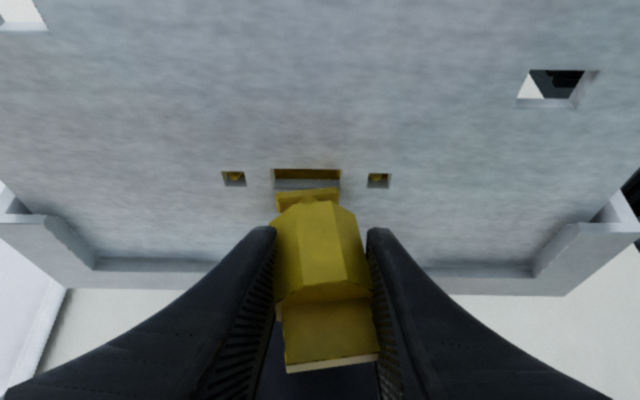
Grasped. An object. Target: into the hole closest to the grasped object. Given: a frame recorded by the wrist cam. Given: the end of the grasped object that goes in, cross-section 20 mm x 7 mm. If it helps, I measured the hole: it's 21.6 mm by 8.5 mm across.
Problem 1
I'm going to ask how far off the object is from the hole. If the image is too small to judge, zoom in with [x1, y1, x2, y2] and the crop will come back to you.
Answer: [110, 50, 460, 400]
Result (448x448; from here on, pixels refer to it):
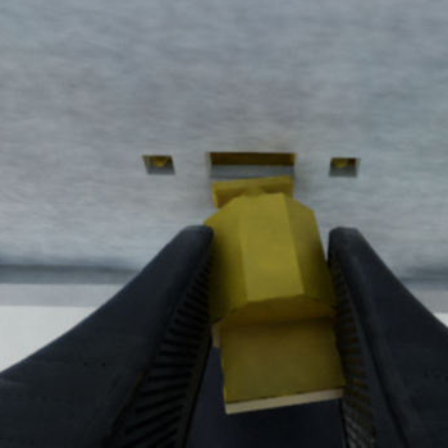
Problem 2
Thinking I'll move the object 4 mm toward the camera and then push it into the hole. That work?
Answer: No. Swing the object's rear end 9° left and 2° away from the camera, pivoting on its leading end. Then make that move, and guide it straight in.
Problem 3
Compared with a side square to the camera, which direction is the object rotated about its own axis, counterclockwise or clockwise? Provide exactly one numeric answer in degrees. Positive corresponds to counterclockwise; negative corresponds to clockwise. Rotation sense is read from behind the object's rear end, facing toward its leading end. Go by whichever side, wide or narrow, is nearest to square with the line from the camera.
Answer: -5
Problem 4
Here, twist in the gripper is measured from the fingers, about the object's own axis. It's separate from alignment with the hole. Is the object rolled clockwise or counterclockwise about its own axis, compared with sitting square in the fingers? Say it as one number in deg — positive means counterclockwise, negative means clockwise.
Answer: -1
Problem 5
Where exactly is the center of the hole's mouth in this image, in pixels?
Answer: (251, 166)
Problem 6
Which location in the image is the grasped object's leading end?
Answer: (251, 185)
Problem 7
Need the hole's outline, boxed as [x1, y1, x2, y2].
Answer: [206, 153, 295, 178]
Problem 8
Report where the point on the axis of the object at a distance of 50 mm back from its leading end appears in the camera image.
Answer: (283, 386)
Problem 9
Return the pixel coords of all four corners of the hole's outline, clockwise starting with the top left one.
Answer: (206, 153), (295, 154), (294, 178), (209, 177)
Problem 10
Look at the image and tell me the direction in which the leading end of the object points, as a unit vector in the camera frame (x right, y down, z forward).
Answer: [-0.14, -0.75, 0.64]
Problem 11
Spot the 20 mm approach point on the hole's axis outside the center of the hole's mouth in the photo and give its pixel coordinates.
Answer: (247, 233)
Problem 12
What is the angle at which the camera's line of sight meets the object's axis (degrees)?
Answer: 49°
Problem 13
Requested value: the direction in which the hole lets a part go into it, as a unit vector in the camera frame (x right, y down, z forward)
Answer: [0.02, -0.78, 0.63]
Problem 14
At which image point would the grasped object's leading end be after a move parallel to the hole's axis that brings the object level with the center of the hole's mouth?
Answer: (252, 176)
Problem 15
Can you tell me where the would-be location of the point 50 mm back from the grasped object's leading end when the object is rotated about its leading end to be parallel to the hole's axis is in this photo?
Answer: (241, 391)
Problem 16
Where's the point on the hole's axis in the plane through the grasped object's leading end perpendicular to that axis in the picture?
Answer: (250, 175)
